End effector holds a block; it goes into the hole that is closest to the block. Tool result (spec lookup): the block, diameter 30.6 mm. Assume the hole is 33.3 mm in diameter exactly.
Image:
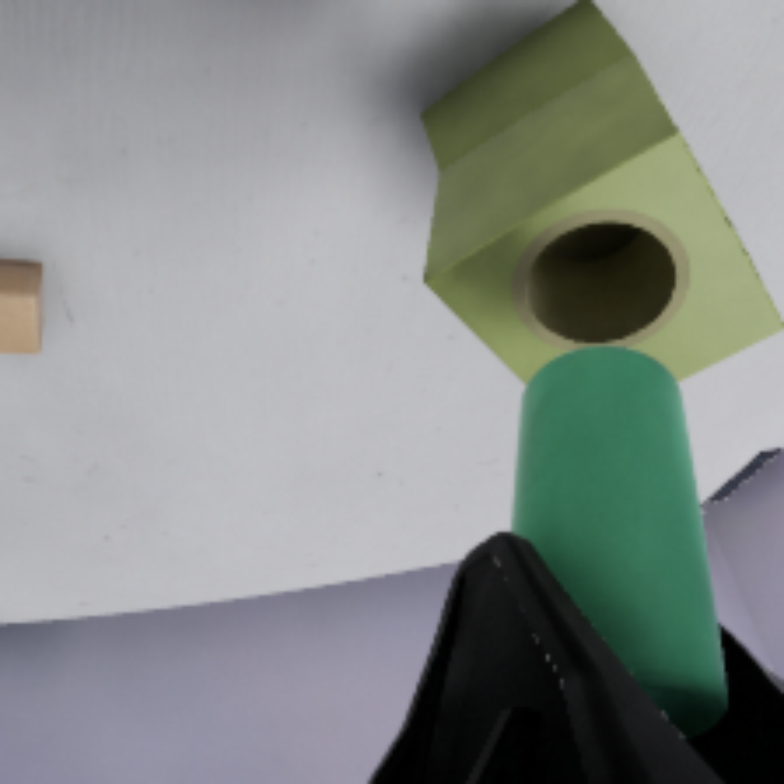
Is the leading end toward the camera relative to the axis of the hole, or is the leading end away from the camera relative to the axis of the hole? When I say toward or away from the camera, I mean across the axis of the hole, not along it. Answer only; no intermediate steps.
Away

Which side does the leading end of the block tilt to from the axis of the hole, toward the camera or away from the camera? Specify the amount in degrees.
4° away

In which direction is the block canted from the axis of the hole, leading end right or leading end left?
Right

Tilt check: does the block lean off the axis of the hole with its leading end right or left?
Right

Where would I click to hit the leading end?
x=601, y=403

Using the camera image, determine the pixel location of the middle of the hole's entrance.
x=601, y=286

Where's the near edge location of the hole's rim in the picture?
x=590, y=222

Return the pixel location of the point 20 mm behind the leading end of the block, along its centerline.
x=604, y=485

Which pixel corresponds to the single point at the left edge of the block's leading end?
x=522, y=413

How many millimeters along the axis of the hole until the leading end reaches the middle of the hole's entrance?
31.4 mm

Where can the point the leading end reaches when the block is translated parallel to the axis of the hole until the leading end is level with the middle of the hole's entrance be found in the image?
x=583, y=302
